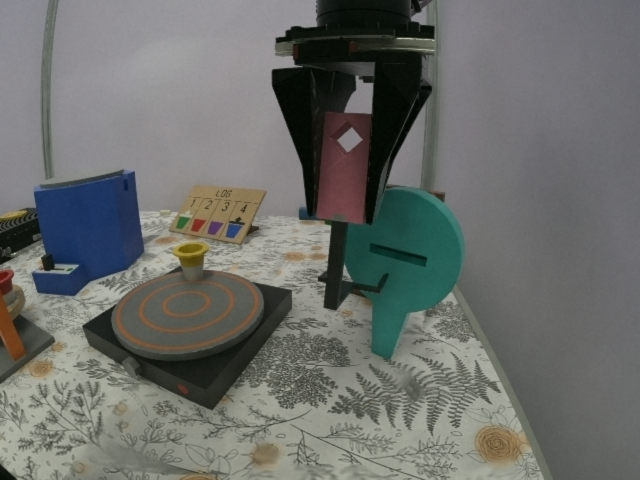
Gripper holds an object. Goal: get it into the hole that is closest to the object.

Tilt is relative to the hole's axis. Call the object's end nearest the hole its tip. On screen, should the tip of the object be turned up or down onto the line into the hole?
up
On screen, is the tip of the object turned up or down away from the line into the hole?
down
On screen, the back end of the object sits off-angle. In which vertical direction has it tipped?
Up
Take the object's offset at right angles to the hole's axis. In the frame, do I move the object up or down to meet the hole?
up
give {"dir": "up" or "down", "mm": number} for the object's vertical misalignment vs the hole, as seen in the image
{"dir": "down", "mm": 11}
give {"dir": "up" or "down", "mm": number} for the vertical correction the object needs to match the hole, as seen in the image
{"dir": "up", "mm": 11}
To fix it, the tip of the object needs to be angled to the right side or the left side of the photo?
It needs to be angled to the right side.
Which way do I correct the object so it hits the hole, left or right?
right
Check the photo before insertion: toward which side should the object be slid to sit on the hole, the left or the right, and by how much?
The right, 22 mm
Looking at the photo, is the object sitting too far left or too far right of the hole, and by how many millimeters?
Too far left, 22 mm
